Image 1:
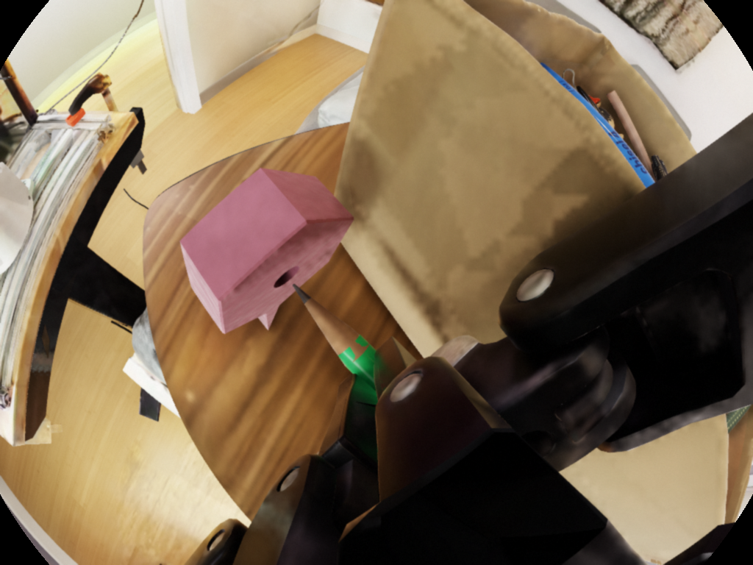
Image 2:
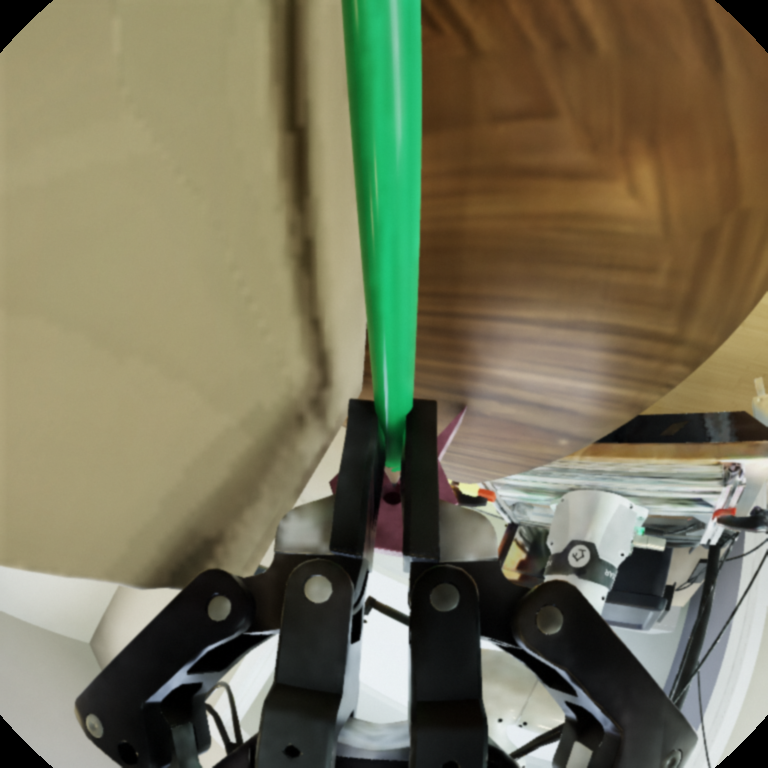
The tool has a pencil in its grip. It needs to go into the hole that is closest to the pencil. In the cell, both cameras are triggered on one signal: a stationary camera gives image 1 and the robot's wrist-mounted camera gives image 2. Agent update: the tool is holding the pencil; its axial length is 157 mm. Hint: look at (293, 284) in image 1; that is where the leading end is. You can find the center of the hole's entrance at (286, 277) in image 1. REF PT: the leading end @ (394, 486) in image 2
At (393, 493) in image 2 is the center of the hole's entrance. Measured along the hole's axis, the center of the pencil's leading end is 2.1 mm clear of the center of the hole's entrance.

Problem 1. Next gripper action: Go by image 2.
Tilt the pencil's tail end 5° toward the viewer, pivoting on its leading end. Shift the pencil 1.8 mm toward the viewer. Then slide it straight in.
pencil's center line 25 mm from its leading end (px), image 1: (357, 354)
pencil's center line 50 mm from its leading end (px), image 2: (392, 403)
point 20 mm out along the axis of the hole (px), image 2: (393, 474)
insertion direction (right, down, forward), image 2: [0.02, 0.56, 0.83]
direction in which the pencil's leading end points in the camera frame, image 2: [0.03, 0.63, 0.78]
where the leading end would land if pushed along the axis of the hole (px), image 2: (394, 488)
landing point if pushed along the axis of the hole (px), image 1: (288, 278)

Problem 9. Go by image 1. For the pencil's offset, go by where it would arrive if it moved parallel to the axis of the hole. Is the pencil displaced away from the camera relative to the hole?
Yes

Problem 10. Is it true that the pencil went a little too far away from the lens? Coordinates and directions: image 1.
Yes

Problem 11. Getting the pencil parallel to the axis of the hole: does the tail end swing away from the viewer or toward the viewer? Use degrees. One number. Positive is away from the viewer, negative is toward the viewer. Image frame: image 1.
-4

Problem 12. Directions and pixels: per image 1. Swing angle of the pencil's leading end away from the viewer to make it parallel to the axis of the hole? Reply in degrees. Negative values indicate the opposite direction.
4
